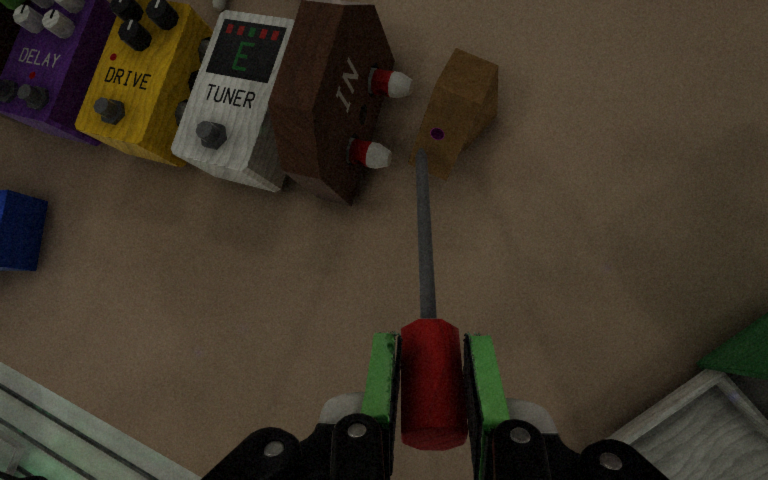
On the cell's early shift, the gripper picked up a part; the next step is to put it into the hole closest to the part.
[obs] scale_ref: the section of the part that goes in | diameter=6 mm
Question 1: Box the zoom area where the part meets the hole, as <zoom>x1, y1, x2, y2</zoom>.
<zoom>370, 100, 470, 200</zoom>
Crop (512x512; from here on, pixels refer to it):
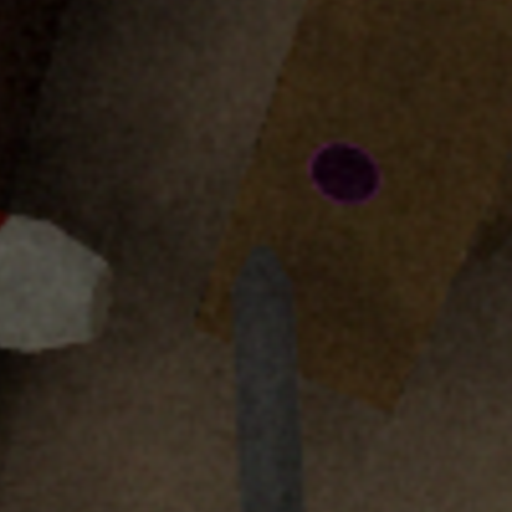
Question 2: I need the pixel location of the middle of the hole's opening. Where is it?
[344, 173]
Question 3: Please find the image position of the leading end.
[261, 252]
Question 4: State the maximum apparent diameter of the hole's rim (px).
69 px
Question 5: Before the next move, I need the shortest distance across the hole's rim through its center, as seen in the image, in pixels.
55 px
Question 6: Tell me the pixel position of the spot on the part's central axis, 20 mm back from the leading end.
[266, 383]
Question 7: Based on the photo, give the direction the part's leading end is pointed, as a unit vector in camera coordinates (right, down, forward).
[0.03, -0.74, 0.67]
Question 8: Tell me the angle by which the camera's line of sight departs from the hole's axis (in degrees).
39 degrees
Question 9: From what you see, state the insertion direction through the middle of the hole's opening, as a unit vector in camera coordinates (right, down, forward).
[0.36, -0.71, 0.61]
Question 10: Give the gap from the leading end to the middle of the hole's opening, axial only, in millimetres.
8.9 mm
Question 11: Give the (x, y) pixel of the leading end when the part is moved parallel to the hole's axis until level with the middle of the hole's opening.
[288, 200]
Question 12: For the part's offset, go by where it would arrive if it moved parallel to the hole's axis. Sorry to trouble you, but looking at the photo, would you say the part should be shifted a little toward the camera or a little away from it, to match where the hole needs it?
toward
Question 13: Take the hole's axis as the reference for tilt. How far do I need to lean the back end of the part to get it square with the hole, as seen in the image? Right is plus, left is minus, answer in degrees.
-18°
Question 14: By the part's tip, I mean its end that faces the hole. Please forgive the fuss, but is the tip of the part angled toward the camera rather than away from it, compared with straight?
No
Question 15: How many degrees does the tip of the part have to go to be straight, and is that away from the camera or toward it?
8°, toward the camera
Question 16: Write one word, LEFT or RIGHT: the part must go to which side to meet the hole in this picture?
RIGHT
